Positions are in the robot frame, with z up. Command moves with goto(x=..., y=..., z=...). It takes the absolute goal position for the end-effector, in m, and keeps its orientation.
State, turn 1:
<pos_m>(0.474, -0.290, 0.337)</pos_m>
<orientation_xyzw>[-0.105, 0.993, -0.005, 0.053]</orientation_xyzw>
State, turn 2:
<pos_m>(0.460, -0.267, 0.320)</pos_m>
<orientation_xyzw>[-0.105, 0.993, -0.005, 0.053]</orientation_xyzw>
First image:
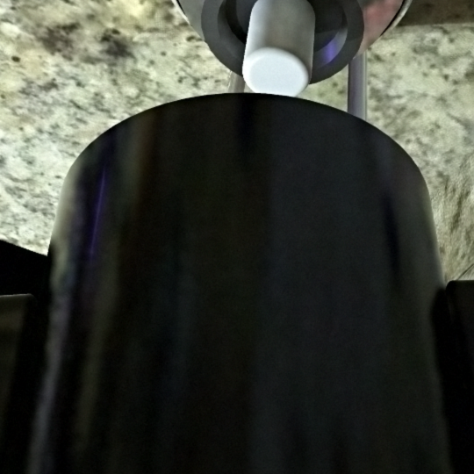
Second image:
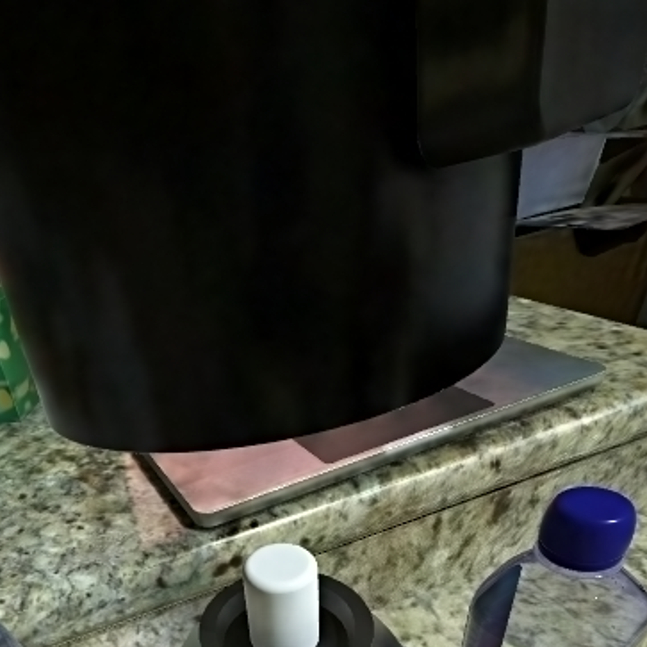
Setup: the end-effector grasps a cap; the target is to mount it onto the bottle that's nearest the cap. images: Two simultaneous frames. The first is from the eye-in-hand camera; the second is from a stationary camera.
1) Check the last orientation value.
[-0.105, 0.993, -0.005, 0.053]
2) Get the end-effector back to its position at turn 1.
goto(x=0.474, y=-0.290, z=0.337)
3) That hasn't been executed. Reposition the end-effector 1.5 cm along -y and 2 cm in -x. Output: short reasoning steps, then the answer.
Now at (0.460, -0.267, 0.320)
Move by (-0.020, -0.015, 0.000)
x: 0.460 - 0.020 = 0.440
y: -0.267 - 0.015 = -0.282
z: 0.320 + 0.000 = 0.320
So: goto(x=0.440, y=-0.282, z=0.320)
